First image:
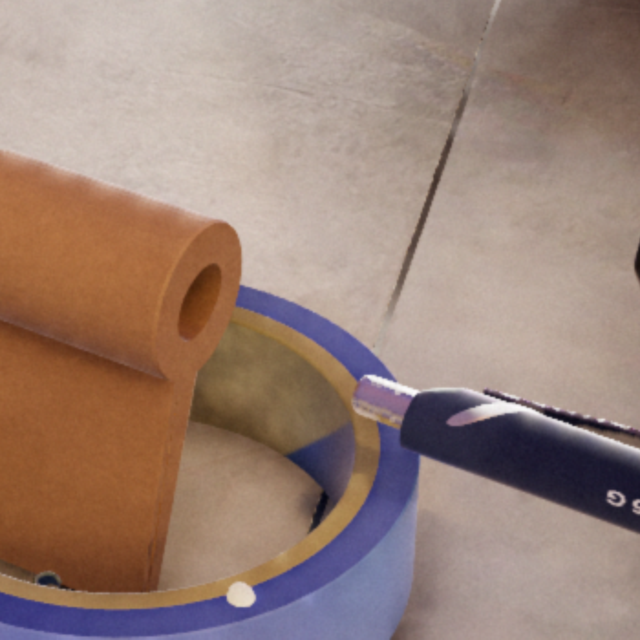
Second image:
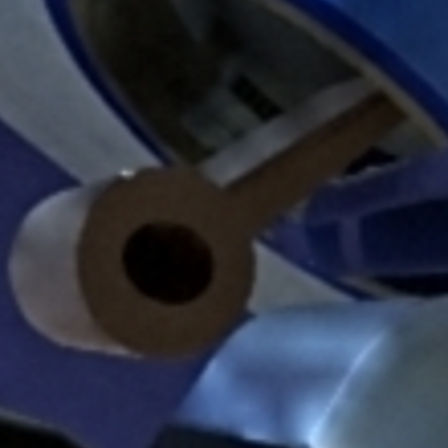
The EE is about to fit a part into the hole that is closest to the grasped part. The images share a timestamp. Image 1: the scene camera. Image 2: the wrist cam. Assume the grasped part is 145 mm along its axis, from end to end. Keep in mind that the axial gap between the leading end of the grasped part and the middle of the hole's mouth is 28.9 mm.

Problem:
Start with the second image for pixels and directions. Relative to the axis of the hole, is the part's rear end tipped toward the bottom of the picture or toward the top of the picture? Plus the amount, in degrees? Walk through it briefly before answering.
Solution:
Leading end at (291, 236)
30 mm back along its center line: (430, 217)
If it were straight, that would be at (428, 221)
The difference has a component of 3.8 px toward the top of the picture
At about 10.67 px/mm, that's 3.8 / 10.67 = 0.4 mm
Its rear end leans asin(0.4 / 30) = 1° that way, so its leading end points toward the bottom of the picture
Answer: Up, 1°
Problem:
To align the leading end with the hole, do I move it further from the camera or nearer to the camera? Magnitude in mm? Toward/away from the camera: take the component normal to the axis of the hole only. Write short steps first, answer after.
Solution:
The second image: leading end at (291, 236), hole at (168, 262)
The first image: leading end at (357, 391), hole at (200, 302)
Let g be the gap along the axis, d the offset away from the second image's camera, and s the offset downward in the second image
s ≈ -1.9 mm
In the second image it looks 14.2 mm out along the axis: 0.34 g + 0.94 d + 0.02 s = 14.2
In the first image it looks 26.8 mm out along the axis: 0.91 g - 0.04 d - 0.42 s = 26.8
Solving: g = 28.8 mm, d = 4.7 mm
Answer: Nearer, 4.7 mm
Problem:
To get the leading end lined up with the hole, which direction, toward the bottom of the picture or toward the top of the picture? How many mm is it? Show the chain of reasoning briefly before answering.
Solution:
Leading end at (291, 236), hole at (168, 262)
Gap along the axis ≈ 28.9 mm
Pushed straight in, it lands at (200, 245)
Its miss has a component of 14.4 px toward the top of the picture
Scale that way ≈ 7.42 px/mm
Offset = 14.4 / 7.42 = 1.9 mm
Answer: Down, 1.9 mm
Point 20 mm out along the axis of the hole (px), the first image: (313, 341)
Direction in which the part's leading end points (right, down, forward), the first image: [-0.85, -0.31, 0.43]
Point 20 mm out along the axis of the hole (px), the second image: (225, 258)
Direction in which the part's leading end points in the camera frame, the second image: [-0.53, 0.10, 0.84]
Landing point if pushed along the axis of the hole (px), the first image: (193, 333)
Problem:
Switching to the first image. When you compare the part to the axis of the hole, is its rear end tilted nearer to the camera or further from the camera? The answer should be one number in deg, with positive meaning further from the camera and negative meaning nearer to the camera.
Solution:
1
